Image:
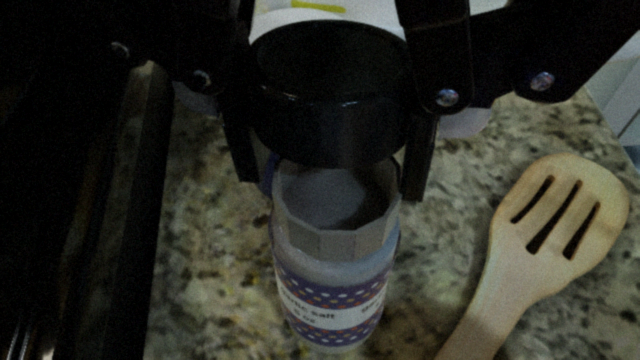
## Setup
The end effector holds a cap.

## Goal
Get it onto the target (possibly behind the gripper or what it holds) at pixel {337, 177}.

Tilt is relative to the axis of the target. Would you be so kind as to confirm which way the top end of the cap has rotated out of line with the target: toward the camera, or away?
Away

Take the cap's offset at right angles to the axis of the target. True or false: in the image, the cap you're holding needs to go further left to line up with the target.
False

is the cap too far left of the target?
yes

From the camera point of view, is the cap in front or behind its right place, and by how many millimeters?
Behind, 10 mm

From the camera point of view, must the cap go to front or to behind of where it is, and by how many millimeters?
To front, 10 mm

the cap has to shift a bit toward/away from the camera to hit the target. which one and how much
toward, 10 mm
